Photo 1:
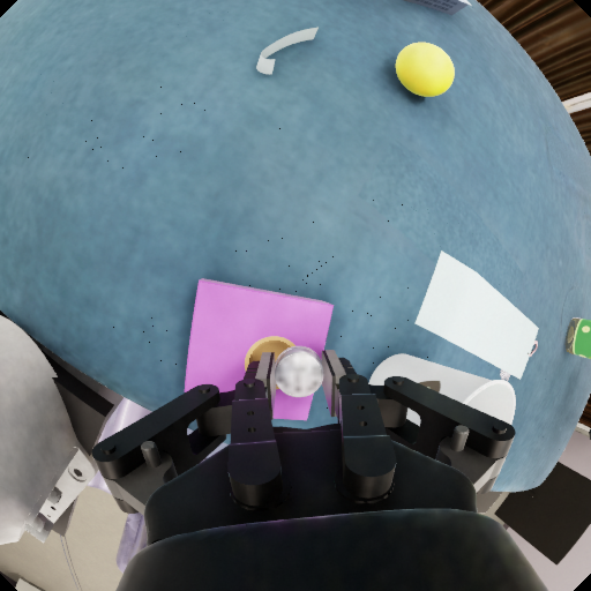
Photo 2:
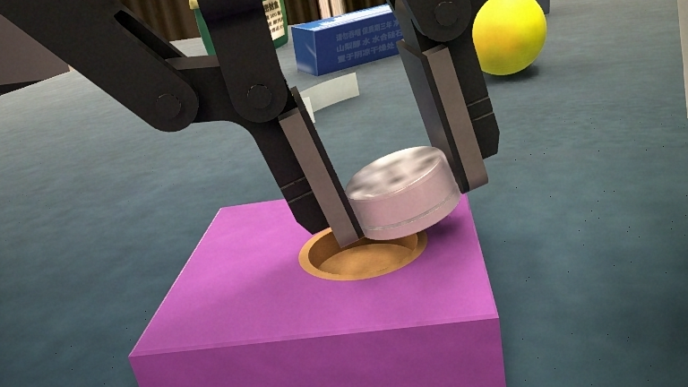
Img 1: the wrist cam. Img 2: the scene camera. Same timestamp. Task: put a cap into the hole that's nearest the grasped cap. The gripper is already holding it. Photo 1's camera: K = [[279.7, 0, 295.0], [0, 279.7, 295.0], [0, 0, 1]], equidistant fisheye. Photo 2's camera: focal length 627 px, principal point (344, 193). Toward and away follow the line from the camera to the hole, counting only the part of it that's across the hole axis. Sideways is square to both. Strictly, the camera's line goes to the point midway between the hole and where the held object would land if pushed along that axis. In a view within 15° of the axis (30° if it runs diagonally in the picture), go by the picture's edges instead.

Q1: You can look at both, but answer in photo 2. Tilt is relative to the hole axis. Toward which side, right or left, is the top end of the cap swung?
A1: left
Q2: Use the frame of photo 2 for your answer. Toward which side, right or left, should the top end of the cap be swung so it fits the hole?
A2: right
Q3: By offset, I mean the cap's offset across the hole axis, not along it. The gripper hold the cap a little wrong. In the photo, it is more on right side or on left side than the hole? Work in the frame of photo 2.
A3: Right side
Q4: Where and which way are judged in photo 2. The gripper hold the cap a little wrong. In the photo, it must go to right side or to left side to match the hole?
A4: Left side
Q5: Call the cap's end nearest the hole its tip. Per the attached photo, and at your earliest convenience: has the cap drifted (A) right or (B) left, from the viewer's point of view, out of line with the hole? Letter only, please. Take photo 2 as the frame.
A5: A
